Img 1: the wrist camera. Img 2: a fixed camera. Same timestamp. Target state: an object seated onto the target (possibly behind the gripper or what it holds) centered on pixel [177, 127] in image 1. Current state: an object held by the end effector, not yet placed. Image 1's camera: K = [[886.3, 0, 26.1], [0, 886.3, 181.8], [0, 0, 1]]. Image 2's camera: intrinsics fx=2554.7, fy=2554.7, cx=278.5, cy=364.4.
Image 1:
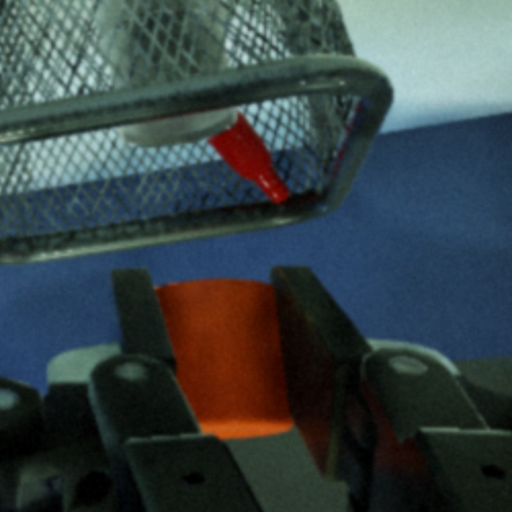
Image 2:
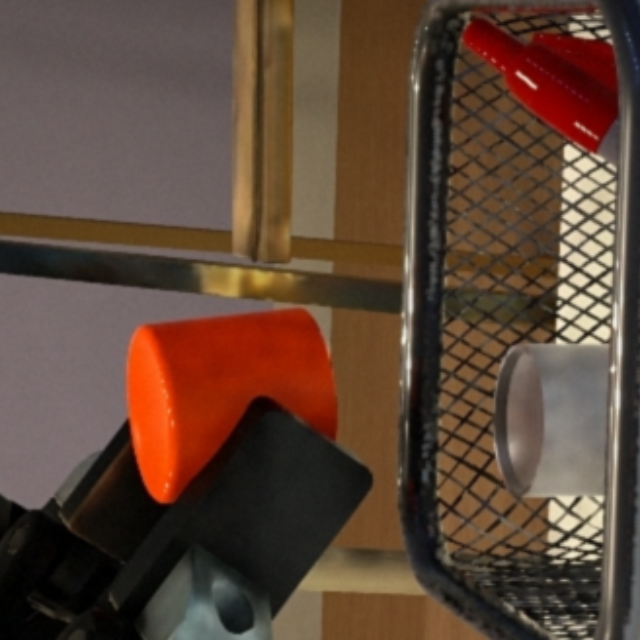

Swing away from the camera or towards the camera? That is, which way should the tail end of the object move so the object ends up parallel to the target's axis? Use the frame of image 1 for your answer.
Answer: Away
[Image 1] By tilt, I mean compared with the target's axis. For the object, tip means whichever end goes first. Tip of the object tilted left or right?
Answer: Right
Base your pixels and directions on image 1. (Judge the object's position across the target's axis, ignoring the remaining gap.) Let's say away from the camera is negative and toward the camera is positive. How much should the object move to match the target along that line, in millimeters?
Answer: +3.8 mm
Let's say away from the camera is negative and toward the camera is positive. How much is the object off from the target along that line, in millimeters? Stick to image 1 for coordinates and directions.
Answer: -3.8 mm
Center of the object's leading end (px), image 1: (204, 296)
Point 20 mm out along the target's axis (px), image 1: (193, 225)
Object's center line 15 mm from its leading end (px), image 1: (212, 375)
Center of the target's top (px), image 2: (517, 420)
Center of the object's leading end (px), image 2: (309, 396)
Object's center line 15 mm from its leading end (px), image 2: (214, 407)
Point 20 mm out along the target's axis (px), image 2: (393, 421)
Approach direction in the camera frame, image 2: [0.97, 0.00, 0.24]
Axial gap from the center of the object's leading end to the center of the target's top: 33.3 mm
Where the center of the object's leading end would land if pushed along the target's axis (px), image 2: (518, 395)
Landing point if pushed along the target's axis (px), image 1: (178, 134)
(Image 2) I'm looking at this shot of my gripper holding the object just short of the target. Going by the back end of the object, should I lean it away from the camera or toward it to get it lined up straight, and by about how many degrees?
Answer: Away from the camera, 2°
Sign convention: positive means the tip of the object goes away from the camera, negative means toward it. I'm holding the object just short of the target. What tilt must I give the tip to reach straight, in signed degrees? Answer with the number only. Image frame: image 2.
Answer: -2
